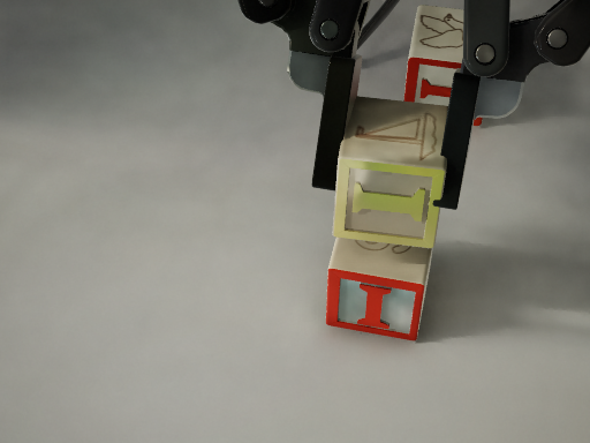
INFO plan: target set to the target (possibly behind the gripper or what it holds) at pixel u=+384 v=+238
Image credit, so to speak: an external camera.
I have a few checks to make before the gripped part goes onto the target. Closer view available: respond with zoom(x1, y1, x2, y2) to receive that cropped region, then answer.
zoom(260, 110, 490, 340)
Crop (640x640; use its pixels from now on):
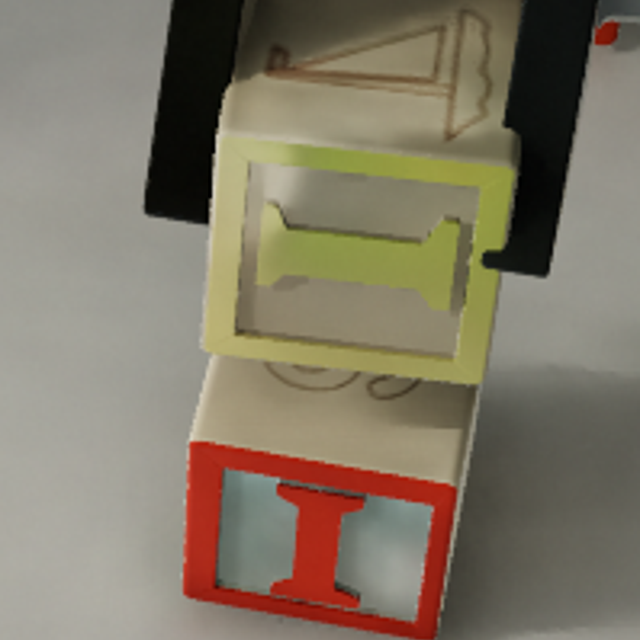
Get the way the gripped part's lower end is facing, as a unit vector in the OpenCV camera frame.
[-0.04, 0.76, 0.65]
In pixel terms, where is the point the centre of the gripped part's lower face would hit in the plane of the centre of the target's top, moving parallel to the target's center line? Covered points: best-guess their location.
(345, 355)
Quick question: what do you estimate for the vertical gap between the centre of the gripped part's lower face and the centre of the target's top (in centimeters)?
1.28
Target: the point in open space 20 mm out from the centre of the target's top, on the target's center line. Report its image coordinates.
(358, 235)
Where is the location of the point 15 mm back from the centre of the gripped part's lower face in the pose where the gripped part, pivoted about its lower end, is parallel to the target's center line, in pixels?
(362, 183)
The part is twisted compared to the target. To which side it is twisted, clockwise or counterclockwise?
Counterclockwise
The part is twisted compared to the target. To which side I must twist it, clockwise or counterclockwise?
Clockwise
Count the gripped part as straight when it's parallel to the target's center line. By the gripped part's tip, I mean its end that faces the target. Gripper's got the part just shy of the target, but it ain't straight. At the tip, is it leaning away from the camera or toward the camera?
Toward
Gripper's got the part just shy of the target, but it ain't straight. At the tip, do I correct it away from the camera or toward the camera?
Away
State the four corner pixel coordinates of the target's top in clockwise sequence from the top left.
(239, 234), (499, 276), (460, 488), (186, 441)
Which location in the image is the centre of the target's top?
(346, 357)
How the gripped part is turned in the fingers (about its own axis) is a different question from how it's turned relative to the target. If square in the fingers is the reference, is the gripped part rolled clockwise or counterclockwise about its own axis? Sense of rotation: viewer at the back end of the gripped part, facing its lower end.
Counterclockwise
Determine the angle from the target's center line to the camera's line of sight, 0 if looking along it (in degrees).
40
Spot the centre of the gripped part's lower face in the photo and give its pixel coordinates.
(353, 278)
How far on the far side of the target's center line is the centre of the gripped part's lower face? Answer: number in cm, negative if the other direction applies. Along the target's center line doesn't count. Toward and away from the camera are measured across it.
0.03
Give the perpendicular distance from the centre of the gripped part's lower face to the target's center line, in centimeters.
0.03
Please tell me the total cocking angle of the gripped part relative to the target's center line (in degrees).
9
